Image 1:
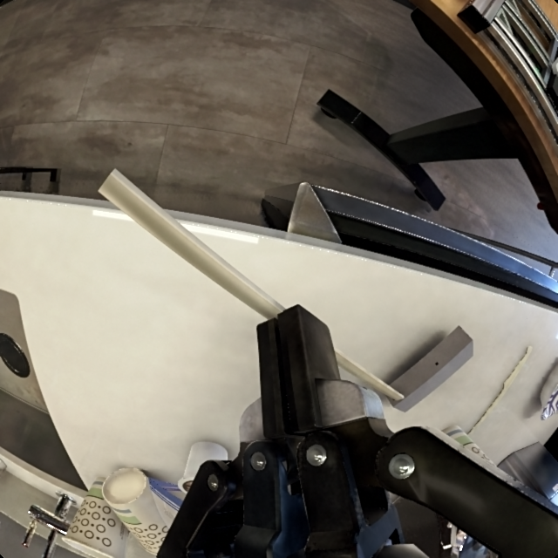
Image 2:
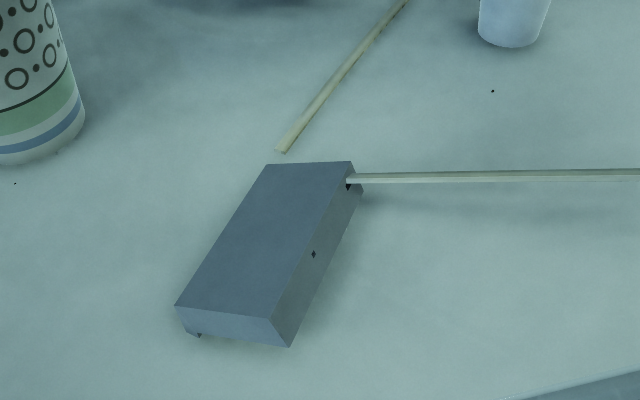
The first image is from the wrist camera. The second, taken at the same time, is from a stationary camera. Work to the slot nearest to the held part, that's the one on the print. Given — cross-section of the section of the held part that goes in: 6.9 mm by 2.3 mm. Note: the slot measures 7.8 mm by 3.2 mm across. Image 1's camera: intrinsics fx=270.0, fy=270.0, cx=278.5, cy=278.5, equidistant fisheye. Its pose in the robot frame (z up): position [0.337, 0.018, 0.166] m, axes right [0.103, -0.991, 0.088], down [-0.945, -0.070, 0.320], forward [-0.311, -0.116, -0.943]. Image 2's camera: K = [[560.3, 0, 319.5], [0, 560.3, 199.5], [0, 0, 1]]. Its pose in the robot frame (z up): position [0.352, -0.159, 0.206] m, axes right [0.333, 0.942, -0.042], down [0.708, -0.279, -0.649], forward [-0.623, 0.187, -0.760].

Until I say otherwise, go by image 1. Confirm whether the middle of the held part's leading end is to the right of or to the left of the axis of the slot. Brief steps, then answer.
Leading end at (399,398), slot at (396,396)
Gap along the axis ≈ 1.8 mm
Pushed straight in, it lands at (400,398)
Its miss has a component of 3.4 px to the right
Scale that way ≈ 1.24 px/mm
Offset = 3.4 / 1.24 = 2.7 mm
=> right
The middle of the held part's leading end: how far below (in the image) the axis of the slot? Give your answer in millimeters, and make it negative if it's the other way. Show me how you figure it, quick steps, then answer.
Leading end at (399,398), slot at (396,396)
Gap along the axis ≈ 1.8 mm
Pushed straight in, it lands at (400,398)
Its miss has a component of 3.3 px toward the bottom of the picture
Scale that way ≈ 1.21 px/mm
Offset = 3.3 / 1.21 = 2.7 mm
=> +2.7
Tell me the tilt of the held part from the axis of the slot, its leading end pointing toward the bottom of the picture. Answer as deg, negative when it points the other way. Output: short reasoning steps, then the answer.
Leading end at (399,398)
50 mm back along its center line: (381,385)
If it were straight, that would be at (380,386)
The difference has a component of 0.6 px toward the top of the picture
At about 1.52 px/mm, that's 0.6 / 1.52 = 0.4 mm
Its tail end leans asin(0.4 / 50) = 0° that way
=> 0
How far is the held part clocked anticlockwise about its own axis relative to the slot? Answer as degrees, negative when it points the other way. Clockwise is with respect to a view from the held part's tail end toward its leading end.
-21
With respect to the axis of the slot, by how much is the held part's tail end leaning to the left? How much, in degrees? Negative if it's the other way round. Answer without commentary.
-1
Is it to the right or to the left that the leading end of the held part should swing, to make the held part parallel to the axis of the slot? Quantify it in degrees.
right, 1°
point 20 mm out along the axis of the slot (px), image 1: (389,392)
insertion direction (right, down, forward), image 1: [0.61, 0.51, 0.61]
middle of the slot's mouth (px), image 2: (349,182)
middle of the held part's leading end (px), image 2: (349,178)
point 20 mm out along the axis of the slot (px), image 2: (393,181)
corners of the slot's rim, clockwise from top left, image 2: (351,173), (354,178), (347,191), (345,185)
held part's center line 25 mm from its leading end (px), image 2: (405,177)
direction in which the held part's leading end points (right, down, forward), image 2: [-0.85, -0.01, 0.53]
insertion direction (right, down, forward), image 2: [-0.85, 0.00, 0.52]
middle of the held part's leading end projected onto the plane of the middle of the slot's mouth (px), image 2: (345,178)
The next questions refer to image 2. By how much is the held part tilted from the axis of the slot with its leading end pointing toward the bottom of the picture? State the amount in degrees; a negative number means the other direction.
-1
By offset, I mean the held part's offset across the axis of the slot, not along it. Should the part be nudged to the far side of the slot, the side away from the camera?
Yes
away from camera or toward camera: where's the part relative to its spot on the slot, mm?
toward camera, 3.5 mm
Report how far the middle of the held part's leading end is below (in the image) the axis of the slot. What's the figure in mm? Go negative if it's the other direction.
-1.7
